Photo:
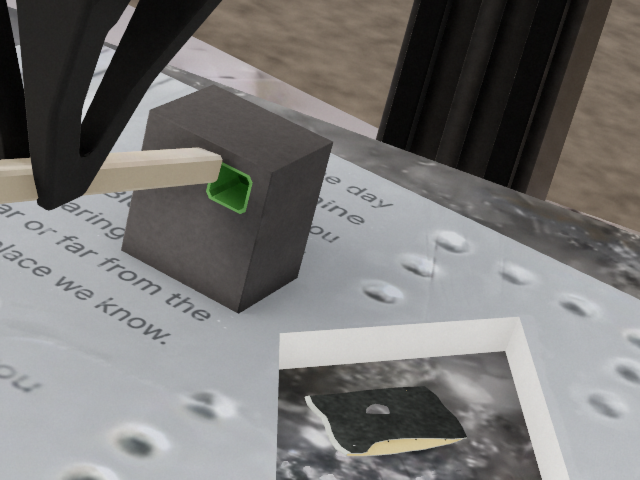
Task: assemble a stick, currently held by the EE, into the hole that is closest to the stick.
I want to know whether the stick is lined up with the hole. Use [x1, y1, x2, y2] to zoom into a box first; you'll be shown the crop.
[100, 80, 280, 260]
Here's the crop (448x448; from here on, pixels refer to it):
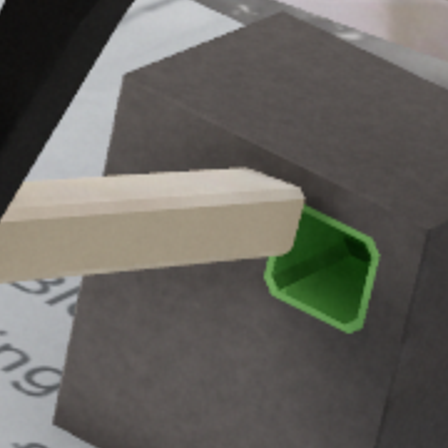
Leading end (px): (264, 211)
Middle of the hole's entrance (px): (321, 266)
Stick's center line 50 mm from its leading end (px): (19, 231)
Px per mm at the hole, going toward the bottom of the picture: 8.8
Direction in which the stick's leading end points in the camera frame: [0.44, -0.08, 0.90]
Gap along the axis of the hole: 4.2 mm
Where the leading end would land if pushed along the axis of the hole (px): (285, 201)

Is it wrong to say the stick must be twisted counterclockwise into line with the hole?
Yes

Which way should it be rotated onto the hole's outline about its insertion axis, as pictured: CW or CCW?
CW

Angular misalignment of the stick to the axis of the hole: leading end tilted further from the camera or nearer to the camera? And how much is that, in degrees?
Further, 10°

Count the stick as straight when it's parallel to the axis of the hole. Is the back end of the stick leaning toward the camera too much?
Yes

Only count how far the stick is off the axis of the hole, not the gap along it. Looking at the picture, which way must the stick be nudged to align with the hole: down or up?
Down

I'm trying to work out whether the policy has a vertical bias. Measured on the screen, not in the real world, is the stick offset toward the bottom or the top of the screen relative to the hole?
Top

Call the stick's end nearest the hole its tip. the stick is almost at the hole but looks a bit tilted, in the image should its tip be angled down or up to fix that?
its tip should be angled up.

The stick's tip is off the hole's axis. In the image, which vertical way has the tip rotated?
Down

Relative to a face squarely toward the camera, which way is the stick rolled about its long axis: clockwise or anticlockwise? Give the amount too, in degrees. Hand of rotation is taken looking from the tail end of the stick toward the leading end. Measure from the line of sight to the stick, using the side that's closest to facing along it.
Clockwise, 22°

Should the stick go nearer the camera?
Yes
